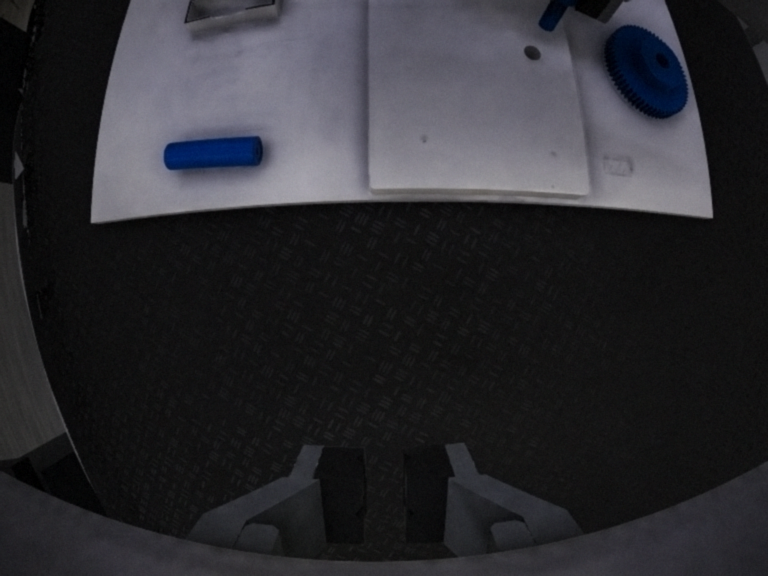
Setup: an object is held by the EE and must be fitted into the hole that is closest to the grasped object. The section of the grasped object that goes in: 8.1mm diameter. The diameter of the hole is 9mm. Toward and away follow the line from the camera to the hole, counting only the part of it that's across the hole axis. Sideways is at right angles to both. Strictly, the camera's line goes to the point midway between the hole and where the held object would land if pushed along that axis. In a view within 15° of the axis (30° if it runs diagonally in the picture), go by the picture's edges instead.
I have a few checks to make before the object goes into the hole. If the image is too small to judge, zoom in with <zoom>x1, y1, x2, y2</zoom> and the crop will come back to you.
<zoom>500, 0, 600, 100</zoom>
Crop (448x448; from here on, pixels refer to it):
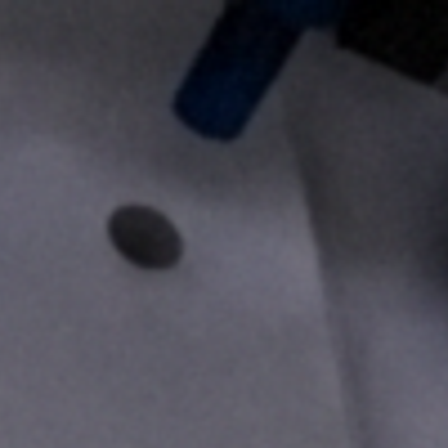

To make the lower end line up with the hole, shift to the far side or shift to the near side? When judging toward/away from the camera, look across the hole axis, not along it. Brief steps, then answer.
Lower end at (206, 117), hole at (146, 236)
Gap along the axis ≈ 16.5 mm
Pushed straight in, it lands at (154, 192)
Its miss has a component of 40.6 px to the far side
Scale that way ≈ 6.08 px/mm
Offset = 40.6 / 6.08 = 6.7 mm
So: near side

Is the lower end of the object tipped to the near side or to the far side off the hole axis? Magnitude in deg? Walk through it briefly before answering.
Lower end at (206, 117)
10 mm back along its center line: (242, 55)
If it were straight, that would be at (241, 66)
The difference has a component of 11.7 px to the far side
At about 5.96 px/mm, that's 11.7 / 5.96 = 2.0 mm
Its top leans asin(2.0 / 10) = 12° that way, so its lower end points to the near side
So: 12° to the near side
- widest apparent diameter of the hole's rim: 80 px
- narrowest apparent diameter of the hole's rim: 56 px
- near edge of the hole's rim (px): (129, 259)
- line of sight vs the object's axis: 56°
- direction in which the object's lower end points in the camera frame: [-0.06, 0.13, 0.99]
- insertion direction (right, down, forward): [0.00, -0.06, 1.00]
